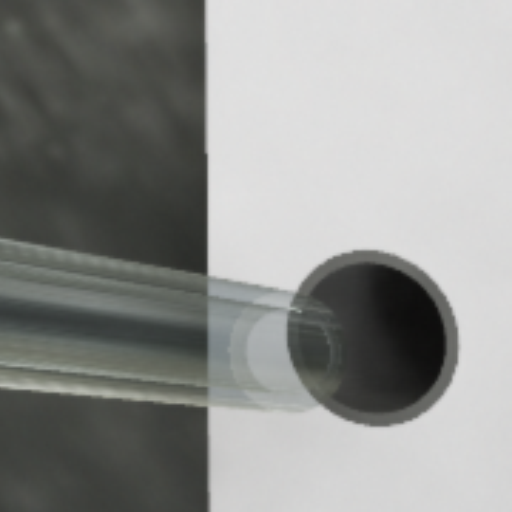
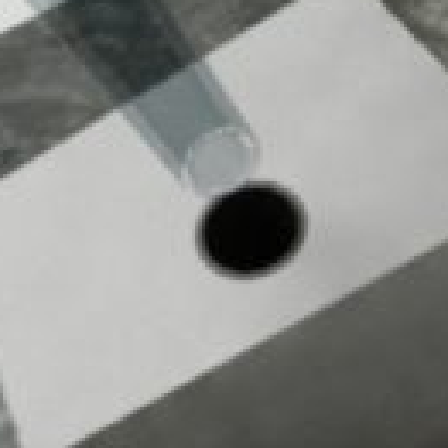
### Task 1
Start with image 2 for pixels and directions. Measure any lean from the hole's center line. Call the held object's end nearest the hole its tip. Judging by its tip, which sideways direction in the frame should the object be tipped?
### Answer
Left
